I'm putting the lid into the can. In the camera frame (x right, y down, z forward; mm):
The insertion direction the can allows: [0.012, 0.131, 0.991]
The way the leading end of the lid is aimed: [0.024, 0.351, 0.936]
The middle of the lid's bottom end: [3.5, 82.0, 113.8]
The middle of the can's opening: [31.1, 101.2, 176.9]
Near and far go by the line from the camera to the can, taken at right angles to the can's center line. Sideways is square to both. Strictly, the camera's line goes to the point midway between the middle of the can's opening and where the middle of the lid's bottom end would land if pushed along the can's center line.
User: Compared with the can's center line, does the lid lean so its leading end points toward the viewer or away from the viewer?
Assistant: away
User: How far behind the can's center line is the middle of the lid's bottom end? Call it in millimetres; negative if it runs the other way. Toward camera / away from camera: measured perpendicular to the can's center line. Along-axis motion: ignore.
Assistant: -16
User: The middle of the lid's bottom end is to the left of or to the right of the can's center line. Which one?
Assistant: left
